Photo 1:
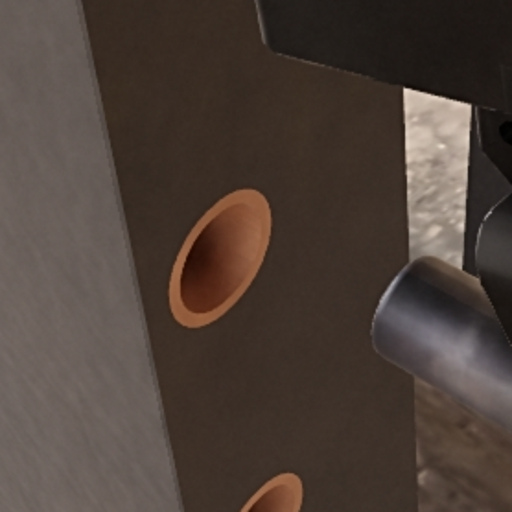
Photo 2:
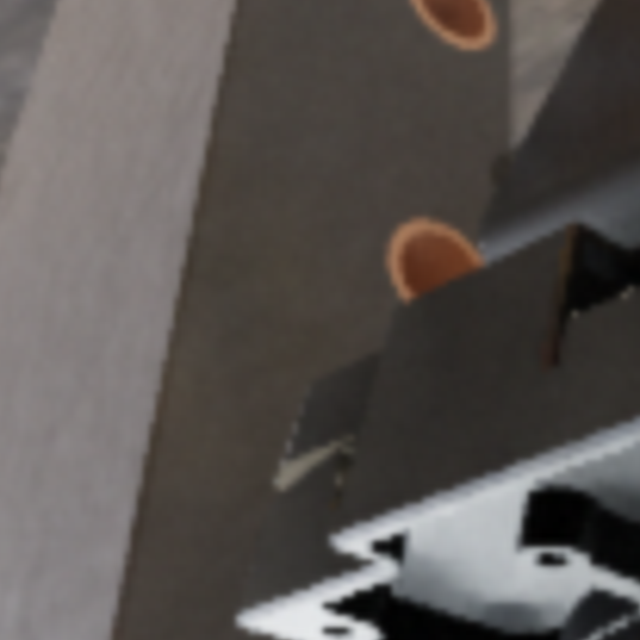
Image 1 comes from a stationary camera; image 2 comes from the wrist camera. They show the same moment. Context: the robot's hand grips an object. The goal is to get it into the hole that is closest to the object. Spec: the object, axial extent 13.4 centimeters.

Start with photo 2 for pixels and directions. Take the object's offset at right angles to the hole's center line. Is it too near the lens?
Yes
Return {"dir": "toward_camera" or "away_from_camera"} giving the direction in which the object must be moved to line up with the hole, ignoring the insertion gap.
{"dir": "away_from_camera"}
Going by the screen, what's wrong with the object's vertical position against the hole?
It's high
